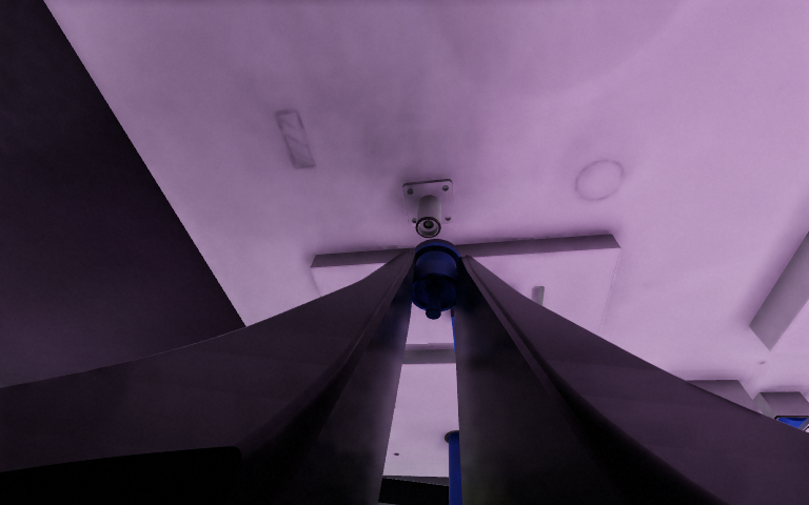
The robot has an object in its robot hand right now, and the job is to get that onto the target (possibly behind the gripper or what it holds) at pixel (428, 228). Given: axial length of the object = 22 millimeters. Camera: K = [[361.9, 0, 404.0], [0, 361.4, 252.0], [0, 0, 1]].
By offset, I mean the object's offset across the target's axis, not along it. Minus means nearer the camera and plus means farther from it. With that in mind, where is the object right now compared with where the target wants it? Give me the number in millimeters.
-1.7 mm

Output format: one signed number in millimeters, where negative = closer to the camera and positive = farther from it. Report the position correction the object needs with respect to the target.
1.7

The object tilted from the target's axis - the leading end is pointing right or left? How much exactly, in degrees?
right, 1°

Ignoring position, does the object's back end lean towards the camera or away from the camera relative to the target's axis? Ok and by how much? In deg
towards, 2°

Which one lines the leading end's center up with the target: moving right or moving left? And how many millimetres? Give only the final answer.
left, 2.8 mm

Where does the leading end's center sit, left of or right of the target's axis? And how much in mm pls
right, 2.8 mm

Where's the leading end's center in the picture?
(436, 258)

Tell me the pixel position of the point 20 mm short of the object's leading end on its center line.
(433, 308)

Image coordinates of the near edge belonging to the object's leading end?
(437, 237)

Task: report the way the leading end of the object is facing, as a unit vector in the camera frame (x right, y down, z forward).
[0.10, -0.59, 0.80]

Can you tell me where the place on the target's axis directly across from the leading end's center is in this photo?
(426, 262)

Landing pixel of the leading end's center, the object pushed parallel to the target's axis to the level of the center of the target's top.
(437, 224)

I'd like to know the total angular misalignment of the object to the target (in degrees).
2°
